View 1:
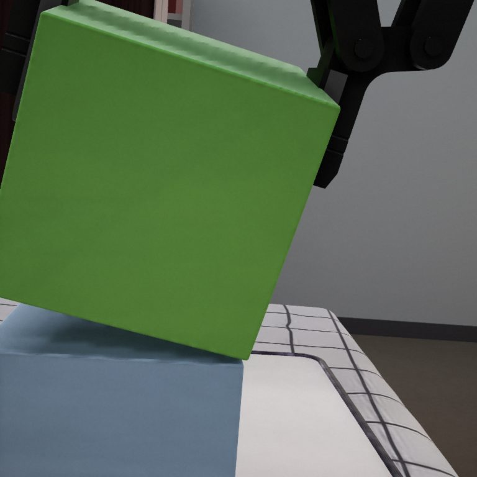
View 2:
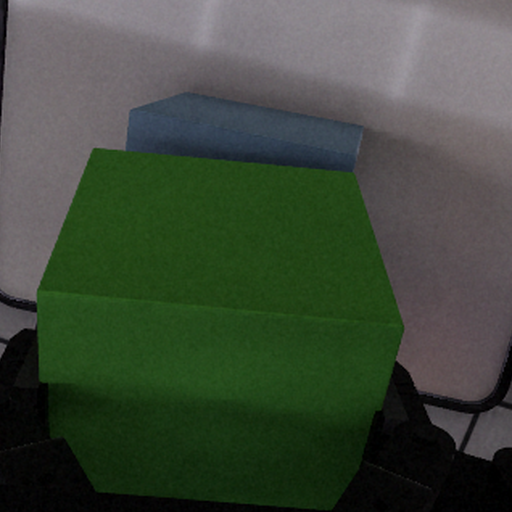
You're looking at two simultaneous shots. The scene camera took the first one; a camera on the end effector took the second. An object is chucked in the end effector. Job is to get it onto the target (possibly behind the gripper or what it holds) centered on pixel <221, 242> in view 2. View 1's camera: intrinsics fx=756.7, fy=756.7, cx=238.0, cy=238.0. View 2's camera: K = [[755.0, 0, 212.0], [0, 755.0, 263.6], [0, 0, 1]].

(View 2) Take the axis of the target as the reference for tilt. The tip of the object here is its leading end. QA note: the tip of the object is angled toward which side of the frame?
Left
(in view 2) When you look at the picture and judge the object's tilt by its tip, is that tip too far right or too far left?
The tip is too far left.
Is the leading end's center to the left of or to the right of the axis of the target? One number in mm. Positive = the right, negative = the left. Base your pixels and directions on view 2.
0.4
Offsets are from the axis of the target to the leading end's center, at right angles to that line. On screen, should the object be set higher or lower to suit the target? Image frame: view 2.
higher
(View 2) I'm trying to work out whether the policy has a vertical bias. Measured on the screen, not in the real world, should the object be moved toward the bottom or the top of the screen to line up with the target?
Top
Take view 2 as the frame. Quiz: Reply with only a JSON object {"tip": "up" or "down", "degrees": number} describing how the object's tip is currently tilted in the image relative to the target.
{"tip": "up", "degrees": 14.5}
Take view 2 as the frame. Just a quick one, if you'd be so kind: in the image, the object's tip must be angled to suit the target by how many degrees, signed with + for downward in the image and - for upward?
+14.5°
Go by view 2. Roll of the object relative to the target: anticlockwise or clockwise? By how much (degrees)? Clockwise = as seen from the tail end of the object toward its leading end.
2.6° anticlockwise
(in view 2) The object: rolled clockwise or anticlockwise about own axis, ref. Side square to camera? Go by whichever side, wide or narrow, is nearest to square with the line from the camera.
Clockwise
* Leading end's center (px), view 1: x=126, y=276
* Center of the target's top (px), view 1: x=120, y=322
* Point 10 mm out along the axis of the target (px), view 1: x=122, y=290
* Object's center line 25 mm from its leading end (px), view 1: x=149, y=199
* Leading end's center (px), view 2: x=212, y=267
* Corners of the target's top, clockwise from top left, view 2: x=128, y=107, x=360, y=153, x=309, y=371, x=101, y=320
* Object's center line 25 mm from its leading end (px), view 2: x=210, y=317
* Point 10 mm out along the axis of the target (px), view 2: x=214, y=251
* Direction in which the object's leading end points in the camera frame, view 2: [0.02, -0.52, 0.85]
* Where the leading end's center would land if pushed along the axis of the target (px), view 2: x=222, y=253
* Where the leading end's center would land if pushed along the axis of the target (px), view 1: x=123, y=325
